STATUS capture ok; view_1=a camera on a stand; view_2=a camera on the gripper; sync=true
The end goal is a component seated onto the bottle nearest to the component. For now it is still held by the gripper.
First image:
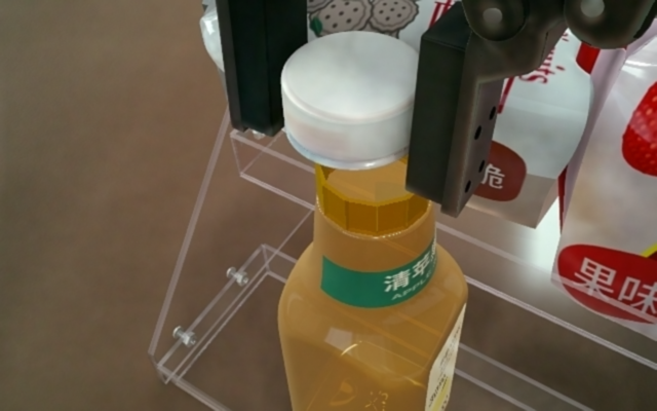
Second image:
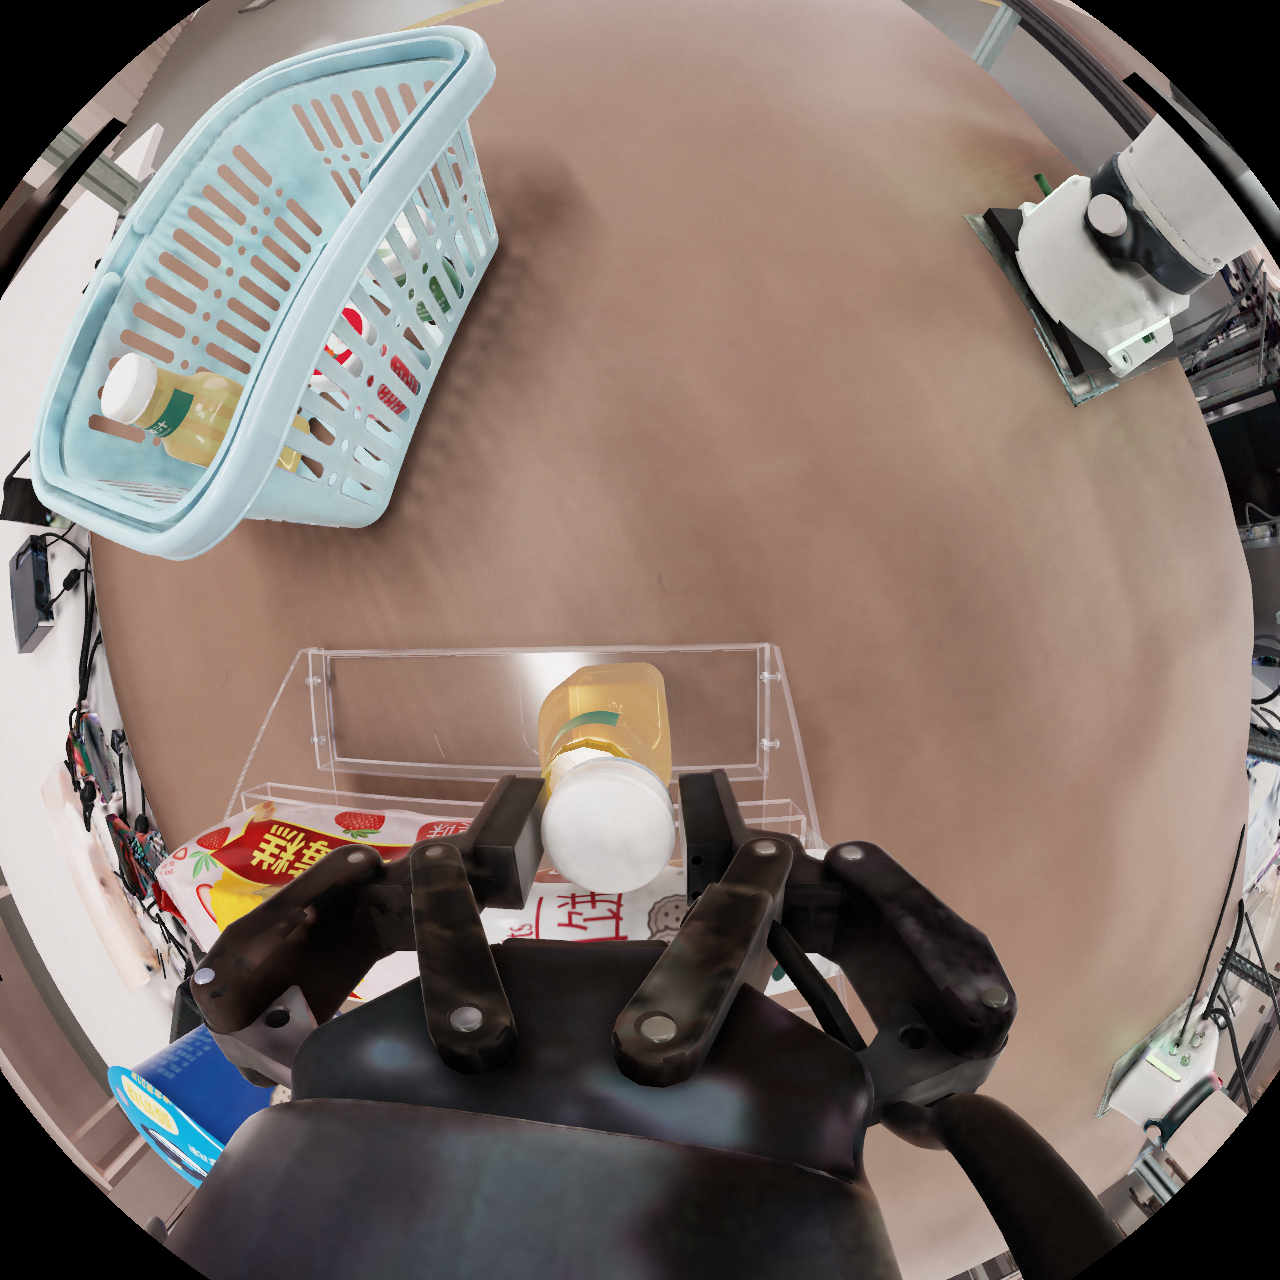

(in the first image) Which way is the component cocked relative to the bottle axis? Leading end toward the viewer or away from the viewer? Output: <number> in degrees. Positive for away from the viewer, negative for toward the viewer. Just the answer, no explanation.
-1
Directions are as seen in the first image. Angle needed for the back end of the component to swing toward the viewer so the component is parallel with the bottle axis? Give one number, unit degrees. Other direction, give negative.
+1
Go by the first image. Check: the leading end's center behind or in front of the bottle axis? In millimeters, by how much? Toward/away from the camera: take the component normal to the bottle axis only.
Behind, 7.3 mm
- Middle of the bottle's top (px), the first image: (374, 161)
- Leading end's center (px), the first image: (355, 121)
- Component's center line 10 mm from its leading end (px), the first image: (354, 92)
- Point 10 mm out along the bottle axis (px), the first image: (374, 134)
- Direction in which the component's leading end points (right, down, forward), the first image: [0.04, 0.67, 0.74]
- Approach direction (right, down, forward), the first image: [0.05, 0.66, 0.75]
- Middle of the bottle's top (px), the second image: (587, 796)
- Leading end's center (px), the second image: (611, 815)
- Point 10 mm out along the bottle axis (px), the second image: (583, 806)
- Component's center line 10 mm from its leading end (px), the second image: (609, 828)
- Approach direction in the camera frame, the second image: [0.02, -0.04, 1.00]
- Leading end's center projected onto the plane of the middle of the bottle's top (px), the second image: (613, 806)
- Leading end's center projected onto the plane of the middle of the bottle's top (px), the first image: (355, 143)
